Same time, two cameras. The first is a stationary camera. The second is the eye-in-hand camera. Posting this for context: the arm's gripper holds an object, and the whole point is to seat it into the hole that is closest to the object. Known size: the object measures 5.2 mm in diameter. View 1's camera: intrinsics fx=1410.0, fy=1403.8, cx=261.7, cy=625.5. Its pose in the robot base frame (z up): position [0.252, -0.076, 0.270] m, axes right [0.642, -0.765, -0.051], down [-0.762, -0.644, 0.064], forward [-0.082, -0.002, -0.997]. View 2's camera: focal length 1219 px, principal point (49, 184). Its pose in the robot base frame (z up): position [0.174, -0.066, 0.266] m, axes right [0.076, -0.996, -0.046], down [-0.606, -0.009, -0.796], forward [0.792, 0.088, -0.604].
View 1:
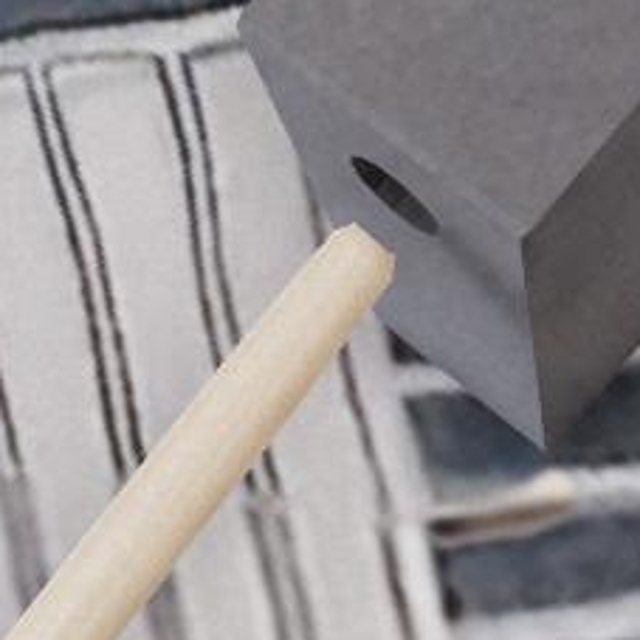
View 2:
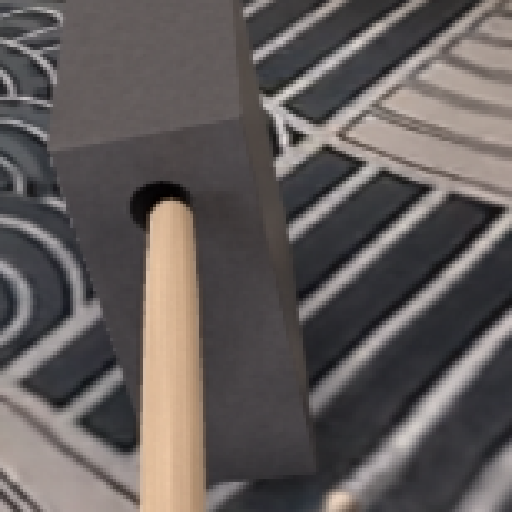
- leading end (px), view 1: (375, 240)
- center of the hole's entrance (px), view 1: (395, 197)
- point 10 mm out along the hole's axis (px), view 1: (278, 339)
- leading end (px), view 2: (171, 209)
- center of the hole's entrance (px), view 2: (162, 207)
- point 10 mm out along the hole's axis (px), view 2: (161, 276)
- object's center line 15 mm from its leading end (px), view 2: (171, 343)
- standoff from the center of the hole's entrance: 3 mm
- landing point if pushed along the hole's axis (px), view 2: (171, 191)
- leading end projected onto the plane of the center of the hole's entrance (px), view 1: (409, 198)
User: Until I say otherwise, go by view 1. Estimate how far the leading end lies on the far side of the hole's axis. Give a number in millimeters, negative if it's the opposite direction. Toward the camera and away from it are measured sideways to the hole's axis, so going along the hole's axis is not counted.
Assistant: -2
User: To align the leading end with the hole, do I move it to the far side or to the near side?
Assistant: far side
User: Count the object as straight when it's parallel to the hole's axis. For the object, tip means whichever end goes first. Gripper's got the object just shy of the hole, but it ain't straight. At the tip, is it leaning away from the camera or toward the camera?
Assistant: Toward
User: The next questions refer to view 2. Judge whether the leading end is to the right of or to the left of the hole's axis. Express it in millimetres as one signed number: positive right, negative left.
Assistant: +1
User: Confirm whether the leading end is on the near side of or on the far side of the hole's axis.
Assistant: near side
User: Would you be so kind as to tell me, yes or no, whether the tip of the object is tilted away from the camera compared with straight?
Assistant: No
